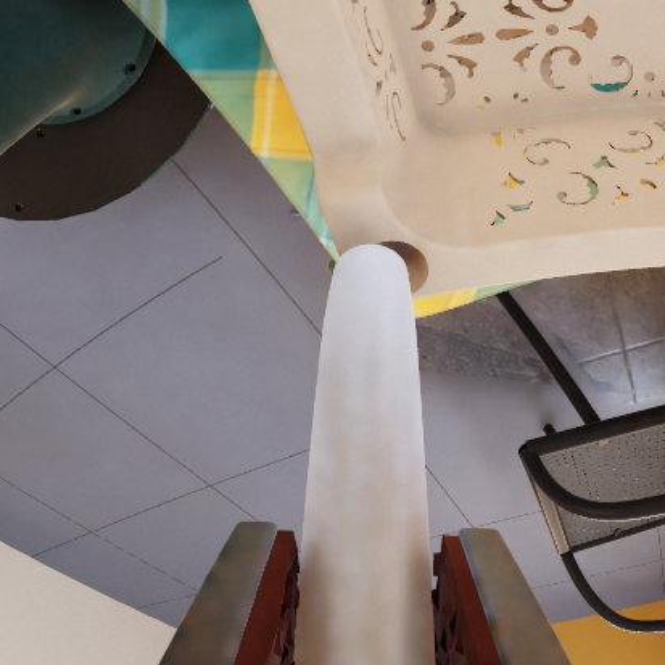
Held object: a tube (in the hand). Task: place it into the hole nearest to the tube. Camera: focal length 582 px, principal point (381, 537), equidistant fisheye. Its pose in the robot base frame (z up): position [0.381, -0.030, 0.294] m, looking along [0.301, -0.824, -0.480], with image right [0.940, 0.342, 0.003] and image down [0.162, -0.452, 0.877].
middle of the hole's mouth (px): (391, 270)
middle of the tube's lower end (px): (370, 273)
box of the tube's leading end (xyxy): [333, 242, 407, 302]
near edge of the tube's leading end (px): (369, 242)
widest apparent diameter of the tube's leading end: 74 px
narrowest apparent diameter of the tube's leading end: 59 px
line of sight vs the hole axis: 35°
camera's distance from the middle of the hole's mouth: 13.3 cm
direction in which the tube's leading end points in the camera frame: [0.00, -0.87, 0.50]
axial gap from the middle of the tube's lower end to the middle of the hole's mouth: 8.0 mm
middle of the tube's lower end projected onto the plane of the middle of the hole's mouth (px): (370, 253)
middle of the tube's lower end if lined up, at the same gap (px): (392, 292)
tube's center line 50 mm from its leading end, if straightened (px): (367, 469)

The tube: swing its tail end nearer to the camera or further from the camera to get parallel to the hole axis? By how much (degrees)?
further, 1°

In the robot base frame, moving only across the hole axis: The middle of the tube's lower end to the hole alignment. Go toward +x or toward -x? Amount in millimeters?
+x, 5.9 mm

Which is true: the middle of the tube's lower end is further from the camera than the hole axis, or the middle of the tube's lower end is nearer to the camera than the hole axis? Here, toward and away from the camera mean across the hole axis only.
nearer

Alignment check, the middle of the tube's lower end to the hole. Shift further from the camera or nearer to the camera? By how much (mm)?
further, 4.9 mm

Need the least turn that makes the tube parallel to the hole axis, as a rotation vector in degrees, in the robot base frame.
[1, 0, 0]

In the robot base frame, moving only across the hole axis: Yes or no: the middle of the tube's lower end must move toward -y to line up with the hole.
yes

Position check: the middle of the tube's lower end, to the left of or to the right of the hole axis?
left

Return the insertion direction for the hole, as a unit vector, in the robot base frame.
[0.00, 0.00, -1.00]
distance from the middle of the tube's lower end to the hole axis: 6.7 mm
